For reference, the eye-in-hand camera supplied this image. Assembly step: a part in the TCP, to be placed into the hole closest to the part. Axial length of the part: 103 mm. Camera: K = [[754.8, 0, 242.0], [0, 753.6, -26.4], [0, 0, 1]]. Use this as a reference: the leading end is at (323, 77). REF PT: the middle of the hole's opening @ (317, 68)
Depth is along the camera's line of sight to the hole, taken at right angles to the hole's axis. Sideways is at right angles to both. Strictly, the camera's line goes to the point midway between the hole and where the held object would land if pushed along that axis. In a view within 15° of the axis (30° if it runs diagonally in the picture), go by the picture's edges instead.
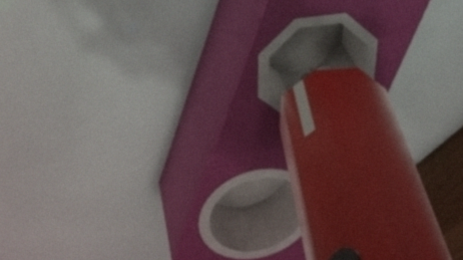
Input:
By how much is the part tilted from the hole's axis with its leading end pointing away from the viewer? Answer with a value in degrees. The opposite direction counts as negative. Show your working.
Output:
If it were straight, the part would be seen about 40° from end-on
It's seen about 43° from end-on
Its rear end leans 43 - 40 = 3° away from the viewer, so its leading end points toward the viewer
Answer: -3
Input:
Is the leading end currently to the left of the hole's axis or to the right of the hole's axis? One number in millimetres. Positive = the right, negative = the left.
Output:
0.1
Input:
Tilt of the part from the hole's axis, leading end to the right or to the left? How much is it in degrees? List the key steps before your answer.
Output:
Leading end at (323, 77)
50 mm back along its center line: (356, 192)
If it were straight, that would be at (376, 178)
The difference has a component of 24.6 px to the left
At about 3.5 px/mm, that's 24.6 / 3.5 = 7.0 mm
Its rear end leans asin(7.0 / 50) = 8° that way, so its leading end points to the right
Answer: right, 8 degrees
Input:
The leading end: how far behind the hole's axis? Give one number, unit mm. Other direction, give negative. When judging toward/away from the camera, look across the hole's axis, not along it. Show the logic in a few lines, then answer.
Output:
Leading end at (323, 77), hole at (317, 68)
Gap along the axis ≈ 2.0 mm
Pushed straight in, it lands at (321, 74)
Its miss has a component of 6.9 px away from the viewer
Scale that way ≈ 2.28 px/mm
Offset = 6.9 / 2.28 = 3.0 mm
Answer: 3.0
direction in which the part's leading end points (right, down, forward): [-0.10, -0.55, 0.83]
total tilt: 8 degrees
